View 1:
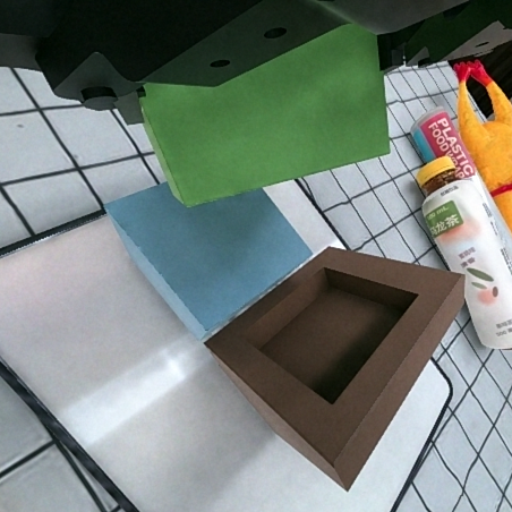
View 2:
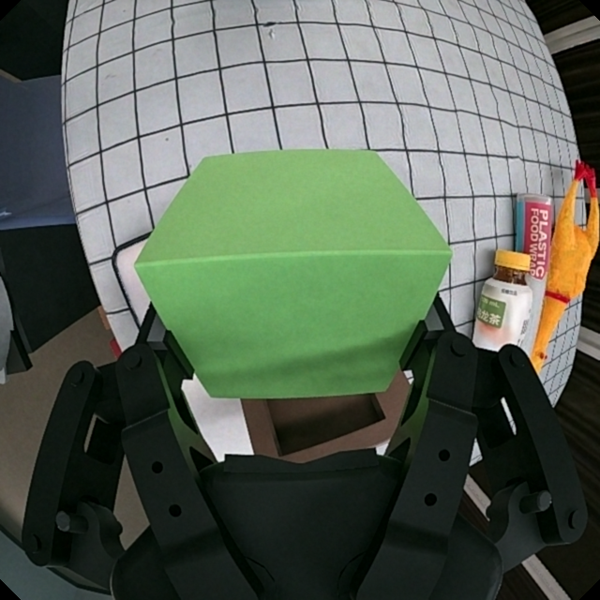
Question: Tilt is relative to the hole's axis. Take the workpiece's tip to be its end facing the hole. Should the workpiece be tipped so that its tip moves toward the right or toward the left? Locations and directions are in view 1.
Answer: Its tip should move toward the right.

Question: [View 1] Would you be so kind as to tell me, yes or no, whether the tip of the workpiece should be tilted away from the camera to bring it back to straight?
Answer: Yes

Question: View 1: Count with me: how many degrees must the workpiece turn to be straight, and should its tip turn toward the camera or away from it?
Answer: 7 degrees, away from the camera.

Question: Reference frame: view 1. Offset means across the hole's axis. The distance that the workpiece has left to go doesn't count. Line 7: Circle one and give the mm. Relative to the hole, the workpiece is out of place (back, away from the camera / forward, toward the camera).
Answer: Back, away from the camera, 2.3 mm

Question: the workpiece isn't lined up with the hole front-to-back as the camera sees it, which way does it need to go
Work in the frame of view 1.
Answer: forward, toward the camera

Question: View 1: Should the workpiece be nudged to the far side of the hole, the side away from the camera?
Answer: No

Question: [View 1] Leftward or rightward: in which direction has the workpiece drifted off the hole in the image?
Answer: Leftward

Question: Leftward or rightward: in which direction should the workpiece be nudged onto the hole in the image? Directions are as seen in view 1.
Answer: Rightward

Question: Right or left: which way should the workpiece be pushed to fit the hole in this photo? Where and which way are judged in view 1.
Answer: It should be pushed to the right.
